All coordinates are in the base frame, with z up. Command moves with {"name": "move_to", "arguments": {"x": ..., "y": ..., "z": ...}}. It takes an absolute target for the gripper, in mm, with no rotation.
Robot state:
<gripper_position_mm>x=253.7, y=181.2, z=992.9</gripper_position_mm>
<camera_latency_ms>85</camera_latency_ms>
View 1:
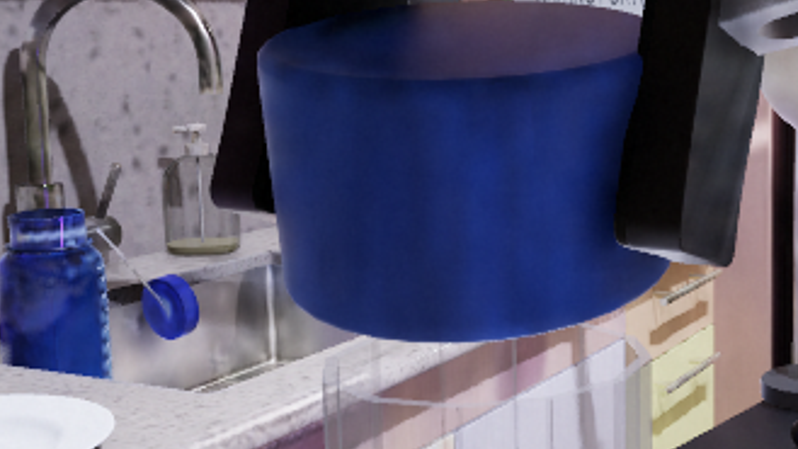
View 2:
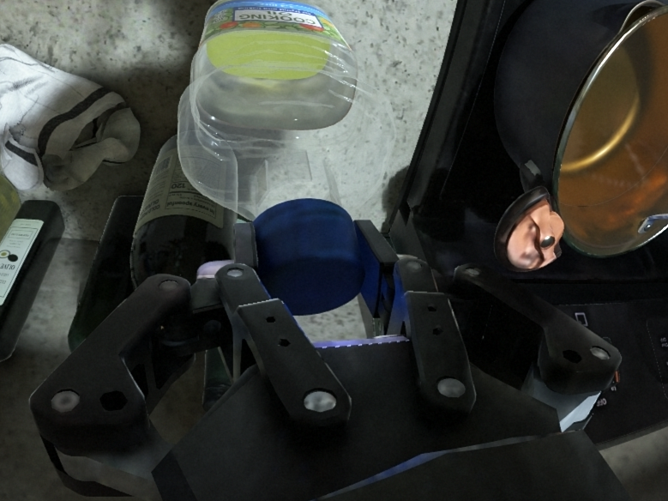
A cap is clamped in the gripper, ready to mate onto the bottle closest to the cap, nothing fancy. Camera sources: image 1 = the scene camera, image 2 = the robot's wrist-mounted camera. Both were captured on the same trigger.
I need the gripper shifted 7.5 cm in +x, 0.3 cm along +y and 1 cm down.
{"name": "move_to", "arguments": {"x": 328.7, "y": 184.2, "z": 982.9}}
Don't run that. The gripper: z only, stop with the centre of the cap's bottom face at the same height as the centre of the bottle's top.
{"name": "move_to", "arguments": {"x": 253.7, "y": 181.2, "z": 982.2}}
